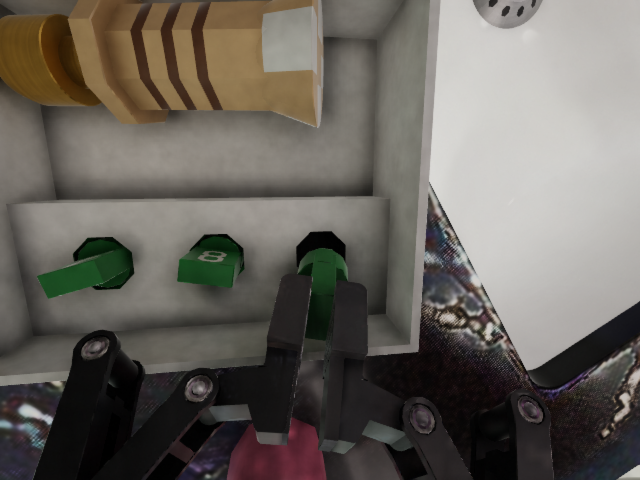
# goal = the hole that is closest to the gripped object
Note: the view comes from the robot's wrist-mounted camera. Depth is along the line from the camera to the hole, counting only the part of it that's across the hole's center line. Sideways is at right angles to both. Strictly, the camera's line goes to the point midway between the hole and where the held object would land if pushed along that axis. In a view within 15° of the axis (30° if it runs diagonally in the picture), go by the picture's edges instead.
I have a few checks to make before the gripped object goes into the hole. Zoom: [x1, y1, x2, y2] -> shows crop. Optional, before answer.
[230, 200, 370, 340]
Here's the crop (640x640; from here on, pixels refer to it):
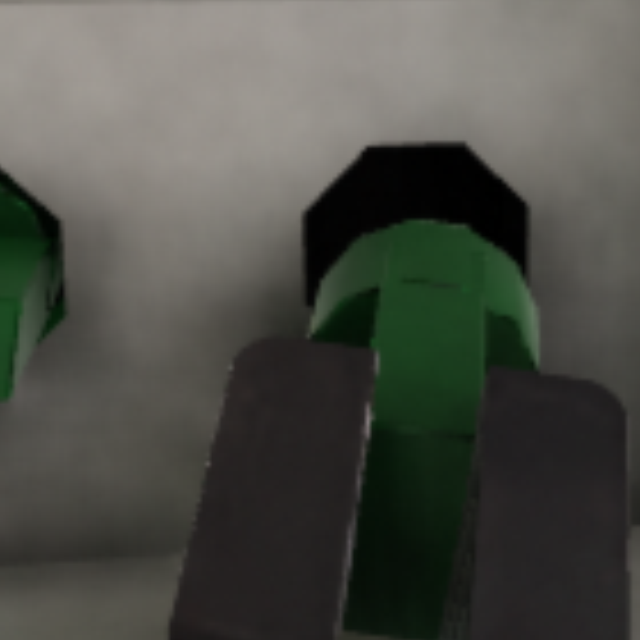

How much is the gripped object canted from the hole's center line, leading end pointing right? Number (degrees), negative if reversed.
+16

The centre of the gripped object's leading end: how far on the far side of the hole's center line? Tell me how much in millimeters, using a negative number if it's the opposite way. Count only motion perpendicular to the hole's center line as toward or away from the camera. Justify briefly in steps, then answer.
Leading end at (426, 303), hole at (417, 256)
Gap along the axis ≈ 4.3 mm
Pushed straight in, it lands at (419, 288)
Its miss has a component of 28.9 px away from the camera
Scale that way ≈ 12.19 px/mm
Offset = 28.9 / 12.19 = 2.4 mm
Answer: +2.4

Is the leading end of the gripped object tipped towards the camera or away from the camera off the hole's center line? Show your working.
Leading end at (426, 303)
20 mm back along its center line: (411, 465)
If it were straight, that would be at (472, 392)
The difference has a component of 42.1 px away from the camera
At about 15.09 px/mm, that's 42.1 / 15.09 = 2.8 mm
Its rear end leans asin(2.8 / 20) = 8° that way, so its leading end points towards the camera
Answer: Towards

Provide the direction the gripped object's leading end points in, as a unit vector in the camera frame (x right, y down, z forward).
[0.06, -0.43, 0.90]

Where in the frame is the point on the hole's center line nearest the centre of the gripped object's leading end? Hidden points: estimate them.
(425, 270)
